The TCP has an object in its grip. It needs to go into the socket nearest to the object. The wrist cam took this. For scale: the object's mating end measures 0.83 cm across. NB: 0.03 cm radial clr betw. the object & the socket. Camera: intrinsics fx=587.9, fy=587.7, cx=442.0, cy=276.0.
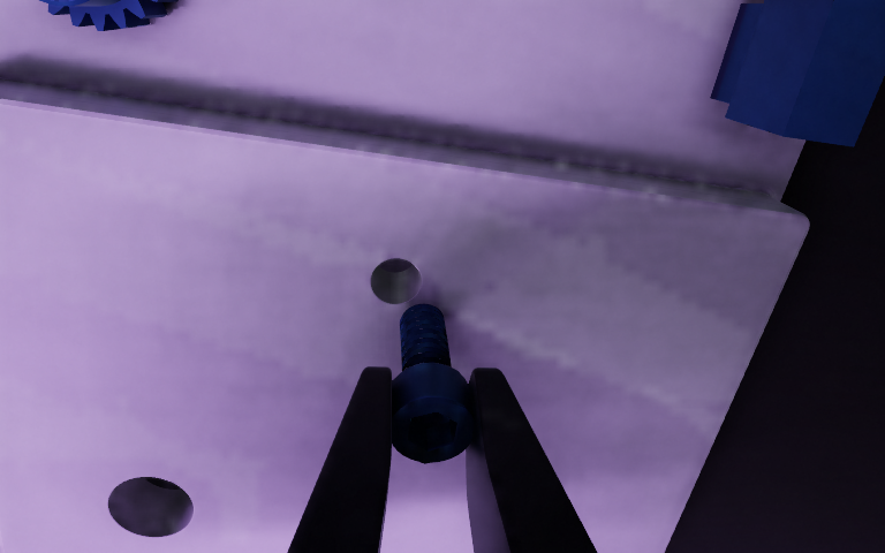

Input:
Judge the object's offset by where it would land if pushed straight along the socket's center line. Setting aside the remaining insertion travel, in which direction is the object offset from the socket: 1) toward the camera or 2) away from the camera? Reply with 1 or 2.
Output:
2
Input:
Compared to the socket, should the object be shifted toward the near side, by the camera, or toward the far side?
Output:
Toward the near side, 7.6 mm.
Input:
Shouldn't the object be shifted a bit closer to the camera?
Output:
Yes
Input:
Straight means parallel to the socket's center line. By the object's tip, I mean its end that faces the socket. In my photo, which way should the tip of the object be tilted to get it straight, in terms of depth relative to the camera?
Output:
Away from the camera
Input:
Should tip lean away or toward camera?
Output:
away
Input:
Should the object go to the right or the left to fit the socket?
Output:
It should go to the left.
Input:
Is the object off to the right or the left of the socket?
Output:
It's off to the right.
